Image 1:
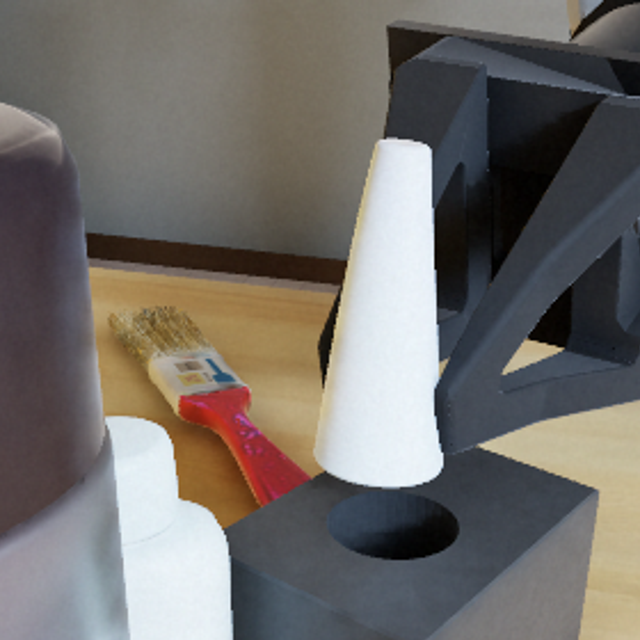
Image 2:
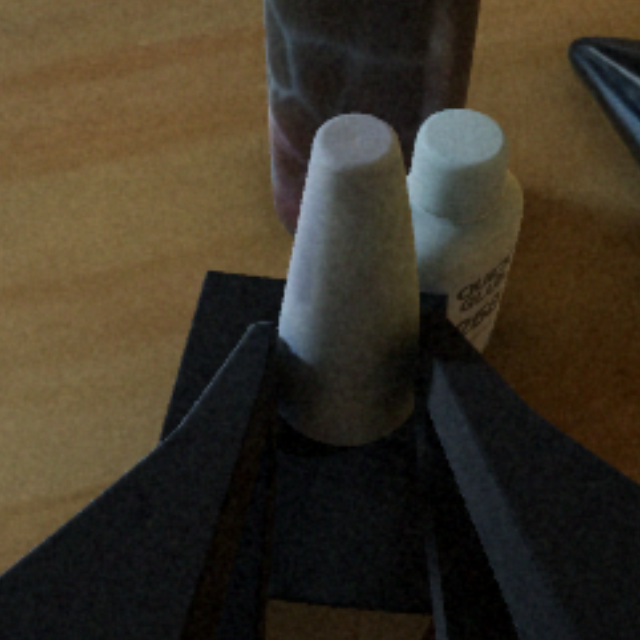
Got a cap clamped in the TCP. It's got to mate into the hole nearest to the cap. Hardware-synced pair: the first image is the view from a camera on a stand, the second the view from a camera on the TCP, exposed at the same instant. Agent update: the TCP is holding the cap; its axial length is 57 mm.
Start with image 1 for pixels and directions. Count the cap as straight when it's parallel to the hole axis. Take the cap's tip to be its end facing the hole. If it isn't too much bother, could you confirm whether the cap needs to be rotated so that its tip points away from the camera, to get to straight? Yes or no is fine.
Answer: Yes
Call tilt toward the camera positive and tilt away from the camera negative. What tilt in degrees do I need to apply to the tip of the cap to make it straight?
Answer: -4°
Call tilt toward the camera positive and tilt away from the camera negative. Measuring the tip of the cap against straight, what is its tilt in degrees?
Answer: +4°
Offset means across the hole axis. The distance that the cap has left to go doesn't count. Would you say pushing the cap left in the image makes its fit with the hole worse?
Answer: Yes
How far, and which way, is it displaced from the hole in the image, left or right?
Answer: 3 mm left
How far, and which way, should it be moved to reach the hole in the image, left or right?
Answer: 3 mm right
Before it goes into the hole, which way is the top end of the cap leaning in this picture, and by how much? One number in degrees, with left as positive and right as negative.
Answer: -2°
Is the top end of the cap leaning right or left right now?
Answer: Right
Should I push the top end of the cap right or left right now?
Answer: Left
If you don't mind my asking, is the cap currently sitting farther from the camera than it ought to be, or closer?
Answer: farther
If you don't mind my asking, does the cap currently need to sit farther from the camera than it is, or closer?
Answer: closer
